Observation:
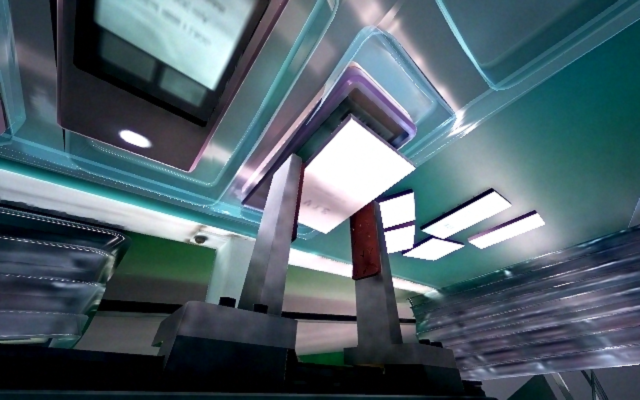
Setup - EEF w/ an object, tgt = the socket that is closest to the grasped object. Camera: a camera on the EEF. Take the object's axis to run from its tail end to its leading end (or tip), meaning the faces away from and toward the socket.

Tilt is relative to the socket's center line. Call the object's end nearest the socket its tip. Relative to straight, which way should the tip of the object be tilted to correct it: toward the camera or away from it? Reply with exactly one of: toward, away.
toward

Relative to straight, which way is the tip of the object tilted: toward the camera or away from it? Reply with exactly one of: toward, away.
away

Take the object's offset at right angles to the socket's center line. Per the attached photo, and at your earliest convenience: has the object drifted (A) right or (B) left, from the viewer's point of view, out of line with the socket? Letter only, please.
B

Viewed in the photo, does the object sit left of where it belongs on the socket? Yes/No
Yes

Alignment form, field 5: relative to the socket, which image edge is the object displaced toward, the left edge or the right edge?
Left edge

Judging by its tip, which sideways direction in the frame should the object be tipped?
Left

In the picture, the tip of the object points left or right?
right

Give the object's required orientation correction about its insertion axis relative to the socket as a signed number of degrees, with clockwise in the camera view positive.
1.7°

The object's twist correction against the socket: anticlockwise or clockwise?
The twist correction is clockwise.
